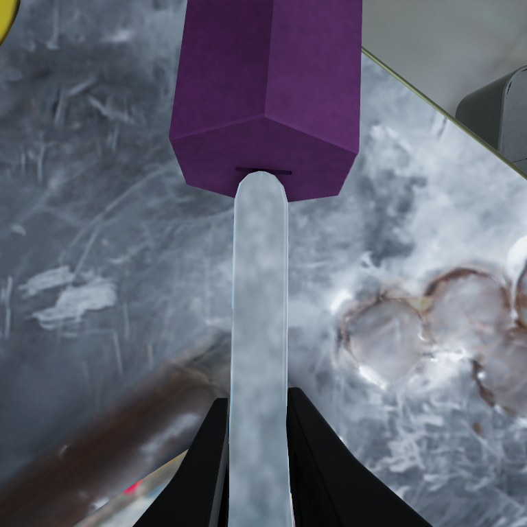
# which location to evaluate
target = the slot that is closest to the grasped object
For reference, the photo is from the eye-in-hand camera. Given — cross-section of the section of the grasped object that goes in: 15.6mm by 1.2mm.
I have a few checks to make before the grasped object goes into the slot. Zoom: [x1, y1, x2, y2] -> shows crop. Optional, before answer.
[160, 120, 390, 350]
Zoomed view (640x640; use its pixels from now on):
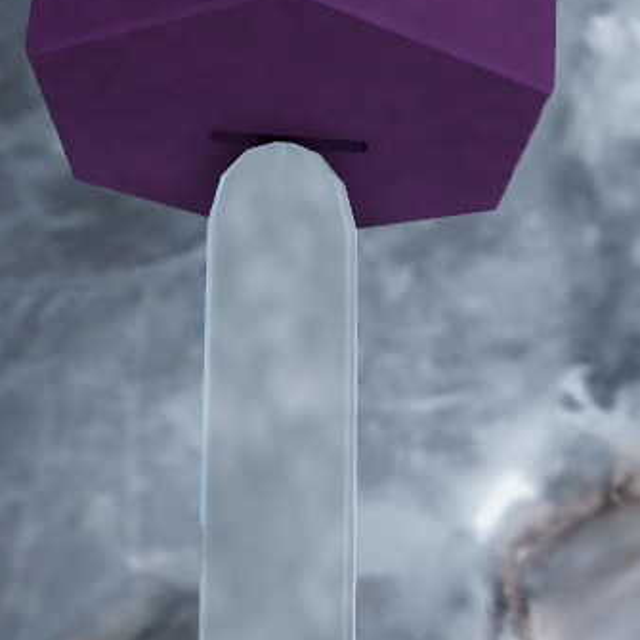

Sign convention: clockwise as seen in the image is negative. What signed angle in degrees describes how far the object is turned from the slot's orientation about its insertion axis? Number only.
-8

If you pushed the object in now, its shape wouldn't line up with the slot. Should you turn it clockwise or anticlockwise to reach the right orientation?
Turn it anticlockwise.

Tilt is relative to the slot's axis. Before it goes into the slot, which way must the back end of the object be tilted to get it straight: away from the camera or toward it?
The back end must be tilted 3° toward the camera.

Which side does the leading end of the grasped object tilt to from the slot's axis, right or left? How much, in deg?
4 degrees left

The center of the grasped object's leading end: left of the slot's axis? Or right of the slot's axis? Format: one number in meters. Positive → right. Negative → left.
-0.0003

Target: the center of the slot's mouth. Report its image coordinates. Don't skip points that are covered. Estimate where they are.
[287, 141]

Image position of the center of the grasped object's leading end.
[283, 144]

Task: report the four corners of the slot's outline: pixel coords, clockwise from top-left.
[205, 129], [369, 141], [367, 153], [206, 141]

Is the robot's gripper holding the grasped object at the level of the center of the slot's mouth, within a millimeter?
yes

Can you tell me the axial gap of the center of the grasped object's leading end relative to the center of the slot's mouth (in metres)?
0.0006

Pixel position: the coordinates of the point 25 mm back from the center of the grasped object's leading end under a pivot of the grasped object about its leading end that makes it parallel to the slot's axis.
[265, 374]

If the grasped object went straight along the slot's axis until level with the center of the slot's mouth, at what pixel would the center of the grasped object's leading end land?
[284, 139]
